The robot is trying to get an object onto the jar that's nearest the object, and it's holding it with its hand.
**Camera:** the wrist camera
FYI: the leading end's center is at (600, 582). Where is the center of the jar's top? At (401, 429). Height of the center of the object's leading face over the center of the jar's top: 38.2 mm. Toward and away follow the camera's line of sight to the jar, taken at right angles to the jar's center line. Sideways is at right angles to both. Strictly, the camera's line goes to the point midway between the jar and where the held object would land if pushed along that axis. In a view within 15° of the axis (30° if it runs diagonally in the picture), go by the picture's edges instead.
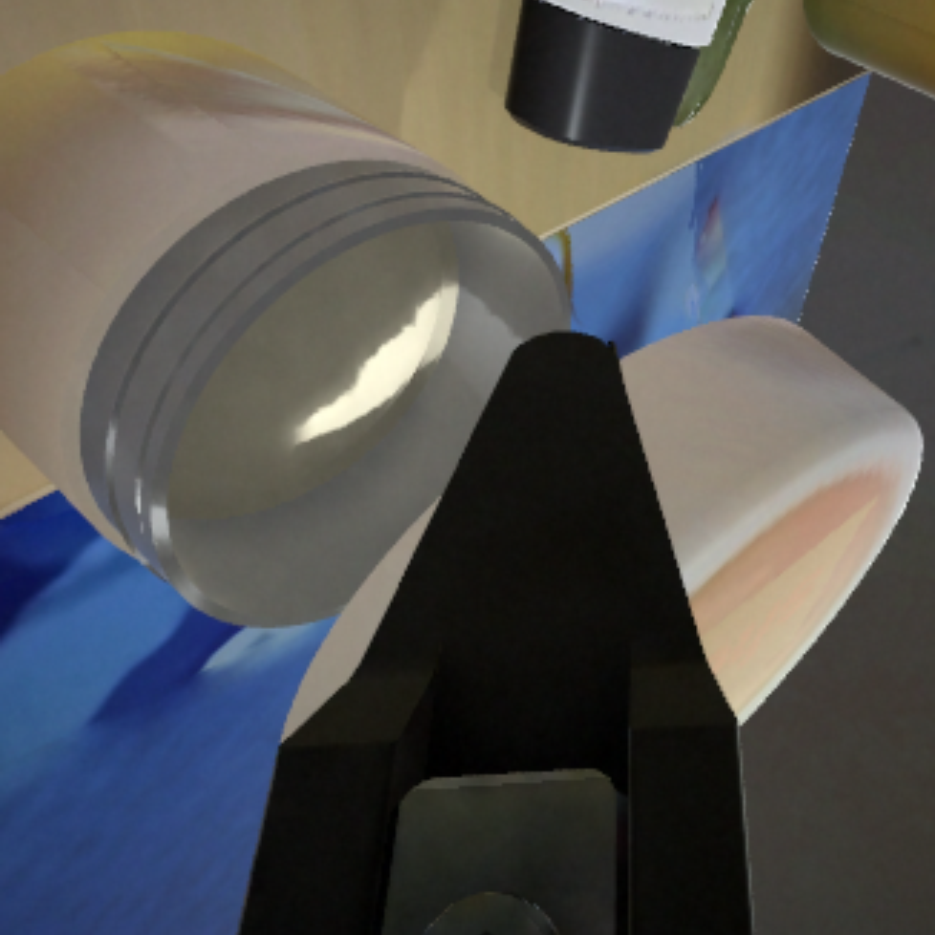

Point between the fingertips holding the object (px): (593, 527)
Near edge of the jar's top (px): (246, 308)
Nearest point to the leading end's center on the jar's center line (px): (619, 599)
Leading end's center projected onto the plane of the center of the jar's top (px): (370, 403)

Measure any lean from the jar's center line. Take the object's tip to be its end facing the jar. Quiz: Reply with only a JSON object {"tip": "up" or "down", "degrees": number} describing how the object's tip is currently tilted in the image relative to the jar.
{"tip": "up", "degrees": 8}

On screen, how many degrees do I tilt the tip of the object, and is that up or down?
8°, down

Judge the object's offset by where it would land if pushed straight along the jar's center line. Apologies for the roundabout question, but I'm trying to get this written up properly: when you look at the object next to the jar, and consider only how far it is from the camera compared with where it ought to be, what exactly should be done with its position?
Move it farther from the camera

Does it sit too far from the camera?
No.
